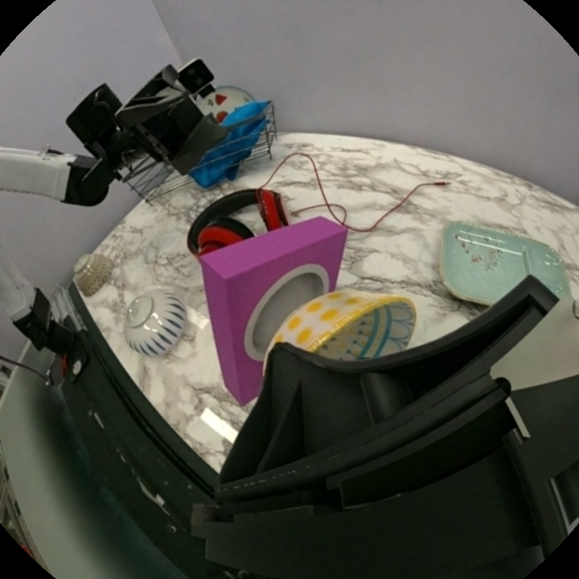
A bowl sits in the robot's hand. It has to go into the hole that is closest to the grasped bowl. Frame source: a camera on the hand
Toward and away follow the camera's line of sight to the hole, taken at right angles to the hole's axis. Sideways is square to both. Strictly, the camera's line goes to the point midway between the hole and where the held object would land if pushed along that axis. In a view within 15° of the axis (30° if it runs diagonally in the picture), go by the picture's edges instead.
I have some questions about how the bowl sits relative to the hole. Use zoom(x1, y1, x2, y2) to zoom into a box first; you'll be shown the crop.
zoom(250, 230, 410, 390)
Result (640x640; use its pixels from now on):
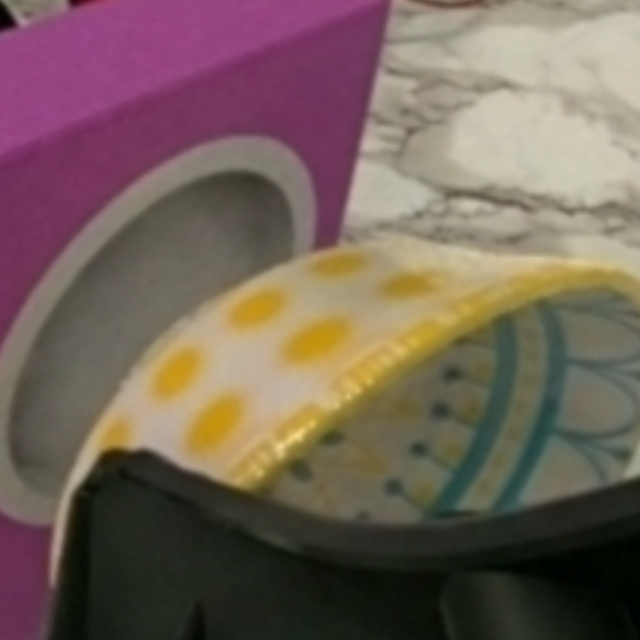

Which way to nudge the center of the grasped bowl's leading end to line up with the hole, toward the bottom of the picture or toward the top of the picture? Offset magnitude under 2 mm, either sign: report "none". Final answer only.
none

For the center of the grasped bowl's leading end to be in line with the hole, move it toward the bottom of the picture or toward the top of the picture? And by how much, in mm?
up, 0.4 mm

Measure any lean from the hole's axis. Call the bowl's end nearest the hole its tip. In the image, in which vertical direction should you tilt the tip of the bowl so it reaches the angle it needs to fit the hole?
Down

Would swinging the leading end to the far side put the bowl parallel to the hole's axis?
no

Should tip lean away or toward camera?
toward
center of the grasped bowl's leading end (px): (225, 396)
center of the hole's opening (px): (163, 344)
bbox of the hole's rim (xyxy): [7, 170, 294, 498]
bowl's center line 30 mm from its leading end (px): (320, 502)
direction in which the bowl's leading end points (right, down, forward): [-0.51, -0.52, 0.69]
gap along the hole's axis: 17.4 mm
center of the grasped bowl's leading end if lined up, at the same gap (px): (227, 395)
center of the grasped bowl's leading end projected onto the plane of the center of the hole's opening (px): (161, 345)
